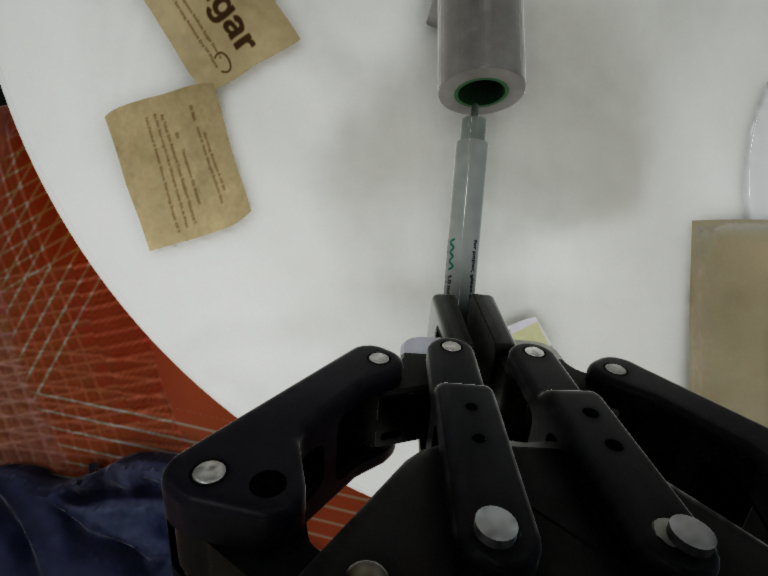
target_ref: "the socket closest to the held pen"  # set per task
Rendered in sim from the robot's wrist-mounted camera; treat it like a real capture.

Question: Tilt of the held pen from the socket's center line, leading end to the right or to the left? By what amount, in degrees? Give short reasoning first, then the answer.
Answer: Leading end at (475, 103)
50 mm back along its center line: (463, 238)
If it were straight, that would be at (477, 236)
The difference has a component of 14.0 px to the left
At about 2.87 px/mm, that's 14.0 / 2.87 = 4.9 mm
Its tail end leans asin(4.9 / 50) = 6° that way, so its leading end points to the right
=> 6° right

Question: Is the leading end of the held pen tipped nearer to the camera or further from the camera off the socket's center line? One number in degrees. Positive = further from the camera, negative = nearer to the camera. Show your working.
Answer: If it were straight, the held pen would be seen about 61° from end-on
It's seen about 65° from end-on
Its tail end leans 65 - 61 = 4° further from the camera, so its leading end points nearer to the camera
=> -4

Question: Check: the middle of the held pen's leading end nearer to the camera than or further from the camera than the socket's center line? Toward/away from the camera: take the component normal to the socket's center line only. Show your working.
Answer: Leading end at (475, 103), socket at (481, 93)
Gap along the axis ≈ 2.1 mm
Pushed straight in, it lands at (475, 98)
Its miss has a component of 4.4 px further from the camera
Scale that way ≈ 1.48 px/mm
Offset = 4.4 / 1.48 = 3.0 mm
=> further

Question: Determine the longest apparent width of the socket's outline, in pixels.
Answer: 48

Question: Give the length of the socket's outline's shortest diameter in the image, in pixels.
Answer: 25

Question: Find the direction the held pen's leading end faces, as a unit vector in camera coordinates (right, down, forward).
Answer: [0.10, -0.99, 0.07]
